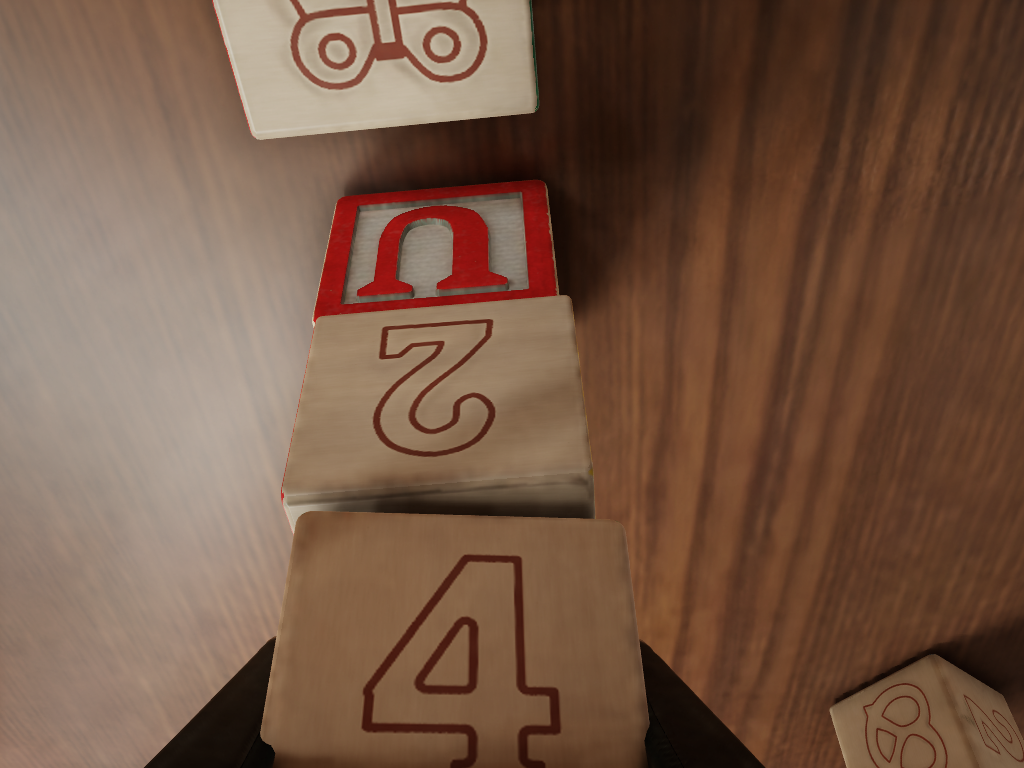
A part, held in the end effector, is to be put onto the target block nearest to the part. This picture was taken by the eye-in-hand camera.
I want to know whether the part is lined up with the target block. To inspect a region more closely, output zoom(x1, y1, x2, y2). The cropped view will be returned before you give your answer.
zoom(30, 148, 650, 768)
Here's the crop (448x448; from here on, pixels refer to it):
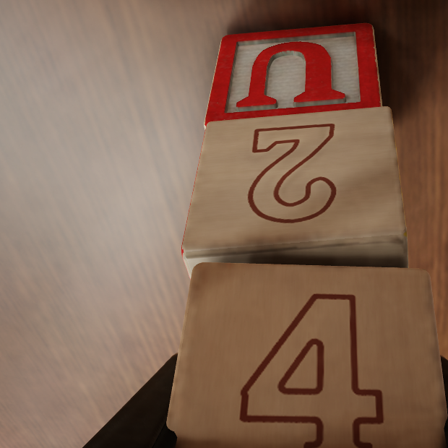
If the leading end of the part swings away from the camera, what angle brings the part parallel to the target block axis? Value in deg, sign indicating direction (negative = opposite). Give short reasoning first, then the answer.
If it were straight, the part would be seen about 54° from end-on
It's seen about 58° from end-on
Its back end leans 58 - 54 = 4° farther from the camera, so its leading end points closer to the camera
Final answer: 4
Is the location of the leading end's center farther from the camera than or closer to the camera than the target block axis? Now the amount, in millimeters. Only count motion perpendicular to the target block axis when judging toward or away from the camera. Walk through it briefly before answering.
Leading end at (309, 327), target block at (306, 312)
Gap along the axis ≈ 3.7 mm
Pushed straight on, it lands at (309, 306)
Its miss has a component of 6.6 px closer to the camera
Scale that way ≈ 4.33 px/mm
Offset = 6.6 / 4.33 = 1.5 mm
Final answer: Closer, 1.5 mm
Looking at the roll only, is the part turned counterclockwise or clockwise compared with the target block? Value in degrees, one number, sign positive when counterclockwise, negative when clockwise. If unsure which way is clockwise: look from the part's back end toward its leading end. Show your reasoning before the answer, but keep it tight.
Across its leading end, its midline runs from (200, 325) to (415, 330)
Matched to the target block, that would run from (203, 334) to (416, 320)
So it's rolled about 9° clockwise
Final answer: -9
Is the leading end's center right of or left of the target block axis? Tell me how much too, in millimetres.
Right, 0.4 mm
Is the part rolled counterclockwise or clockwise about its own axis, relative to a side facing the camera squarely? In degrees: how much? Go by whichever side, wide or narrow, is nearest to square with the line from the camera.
Clockwise, 1 degree
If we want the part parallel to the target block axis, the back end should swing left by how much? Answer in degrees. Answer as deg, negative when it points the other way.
0
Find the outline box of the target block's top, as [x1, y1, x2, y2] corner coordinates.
[177, 233, 414, 377]
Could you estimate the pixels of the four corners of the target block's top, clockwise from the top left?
(177, 252), (408, 233), (414, 363), (223, 377)
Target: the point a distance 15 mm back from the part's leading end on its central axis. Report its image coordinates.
(306, 432)
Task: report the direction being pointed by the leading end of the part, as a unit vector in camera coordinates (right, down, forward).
[-0.02, -0.71, 0.70]
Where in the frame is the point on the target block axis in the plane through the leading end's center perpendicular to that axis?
(306, 334)
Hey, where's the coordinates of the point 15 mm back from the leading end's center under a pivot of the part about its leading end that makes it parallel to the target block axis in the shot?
(307, 428)
